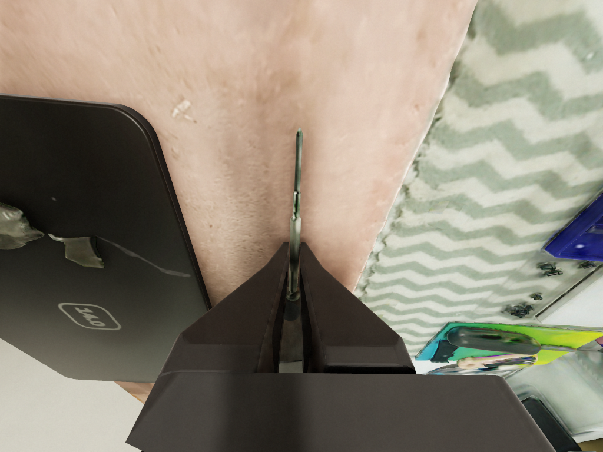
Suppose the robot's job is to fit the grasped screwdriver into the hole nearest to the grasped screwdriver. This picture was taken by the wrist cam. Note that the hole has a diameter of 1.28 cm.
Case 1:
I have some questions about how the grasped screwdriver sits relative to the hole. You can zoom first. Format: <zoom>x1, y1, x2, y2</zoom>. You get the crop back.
<zoom>240, 220, 340, 320</zoom>
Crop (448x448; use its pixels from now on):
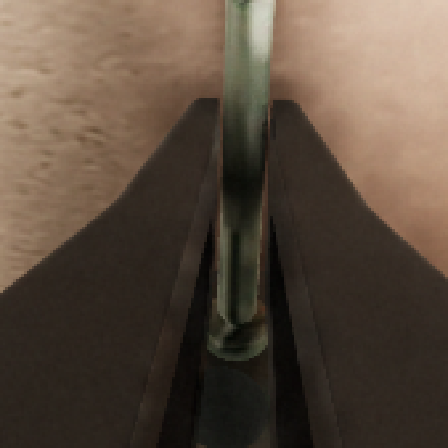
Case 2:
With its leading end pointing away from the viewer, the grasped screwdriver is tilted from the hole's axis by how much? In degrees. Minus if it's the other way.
-4
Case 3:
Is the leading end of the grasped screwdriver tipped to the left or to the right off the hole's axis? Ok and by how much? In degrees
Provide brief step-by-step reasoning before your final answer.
Leading end at [236, 337]
50 mm back along its center line: [248, 59]
If it were straight, that would be at [309, 88]
The difference has a component of 67.9 px to the left
At about 8.34 px/mm, that's 67.9 / 8.34 = 8.1 mm
Its rear end leans asin(8.1 / 50) = 9° that way, so its leading end points to the right
Answer: right, 9 deg
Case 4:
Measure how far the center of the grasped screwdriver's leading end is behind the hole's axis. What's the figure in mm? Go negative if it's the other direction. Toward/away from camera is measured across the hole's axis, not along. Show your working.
Leading end at [236, 337], hole at [224, 407]
Gap along the axis ≈ 2.4 mm
Pushed straight in, it lands at [233, 346]
Its miss has a component of 61.3 px away from the viewer
Scale that way ≈ 6.06 px/mm
Offset = 61.3 / 6.06 = 10.1 mm
Answer: +10.1
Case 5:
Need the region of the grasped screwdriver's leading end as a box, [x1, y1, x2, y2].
[202, 310, 269, 365]
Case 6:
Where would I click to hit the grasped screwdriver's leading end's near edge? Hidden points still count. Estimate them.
[227, 364]
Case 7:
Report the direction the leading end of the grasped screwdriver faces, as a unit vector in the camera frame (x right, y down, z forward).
[-0.05, 0.86, 0.52]
